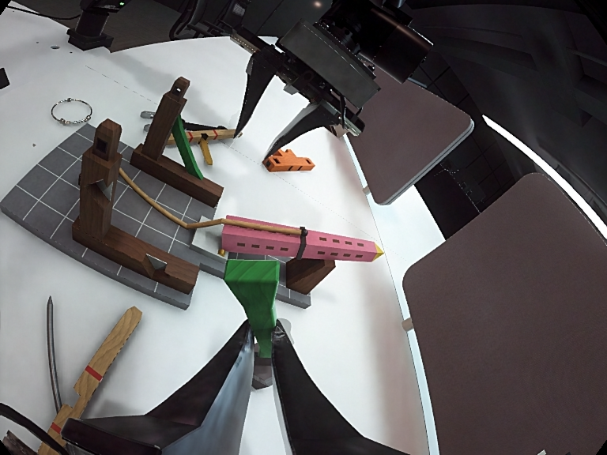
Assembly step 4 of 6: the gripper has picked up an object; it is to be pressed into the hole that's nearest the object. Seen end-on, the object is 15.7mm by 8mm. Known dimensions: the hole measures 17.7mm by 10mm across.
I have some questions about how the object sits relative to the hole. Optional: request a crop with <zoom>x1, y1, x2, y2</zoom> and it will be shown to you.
<zoom>220, 300, 320, 400</zoom>
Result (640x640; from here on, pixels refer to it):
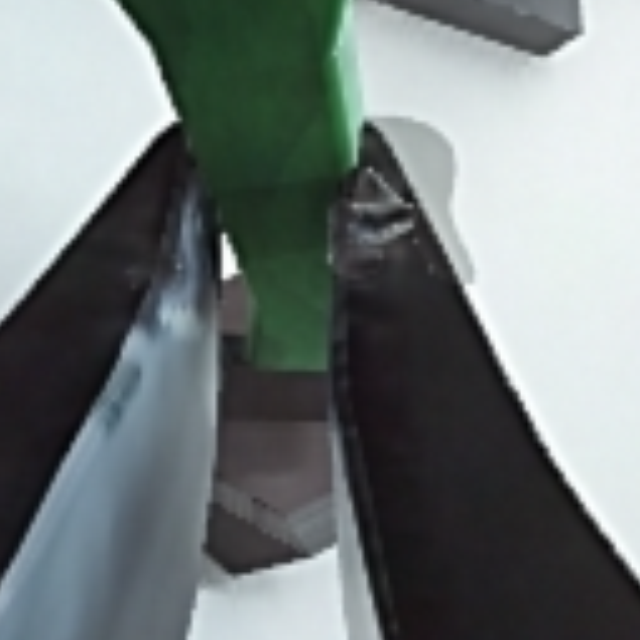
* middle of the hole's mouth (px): (288,377)
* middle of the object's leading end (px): (335,330)
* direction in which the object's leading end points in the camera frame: [-0.03, 0.68, 0.73]
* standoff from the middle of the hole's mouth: 33.0 mm
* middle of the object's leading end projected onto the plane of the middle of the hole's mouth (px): (357,412)
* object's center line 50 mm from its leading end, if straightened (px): (281,111)

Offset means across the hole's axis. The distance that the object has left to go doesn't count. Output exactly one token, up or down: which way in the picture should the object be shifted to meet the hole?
up

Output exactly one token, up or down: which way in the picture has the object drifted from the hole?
down

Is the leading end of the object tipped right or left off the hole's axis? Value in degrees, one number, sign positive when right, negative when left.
0

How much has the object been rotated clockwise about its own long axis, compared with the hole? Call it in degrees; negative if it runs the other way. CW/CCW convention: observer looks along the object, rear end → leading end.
1

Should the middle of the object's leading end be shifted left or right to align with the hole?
left

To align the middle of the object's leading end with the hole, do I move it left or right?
left

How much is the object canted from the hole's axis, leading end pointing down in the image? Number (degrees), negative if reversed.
-1

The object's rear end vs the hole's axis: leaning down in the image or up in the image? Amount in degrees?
down, 1 degree
